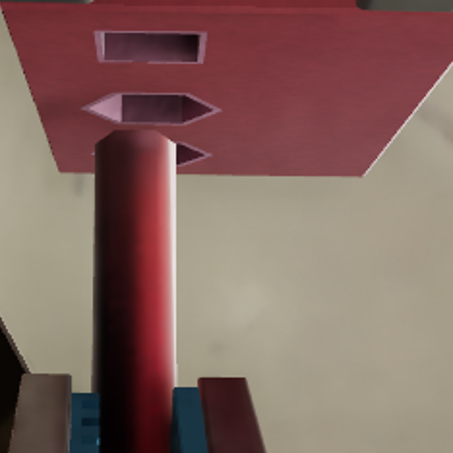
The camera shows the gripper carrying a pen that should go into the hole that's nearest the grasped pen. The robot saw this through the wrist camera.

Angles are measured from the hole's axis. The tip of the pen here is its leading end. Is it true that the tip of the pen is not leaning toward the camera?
Yes

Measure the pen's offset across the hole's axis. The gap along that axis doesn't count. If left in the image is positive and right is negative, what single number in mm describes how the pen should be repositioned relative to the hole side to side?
-2 mm

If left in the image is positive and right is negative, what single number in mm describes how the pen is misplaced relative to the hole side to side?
+2 mm
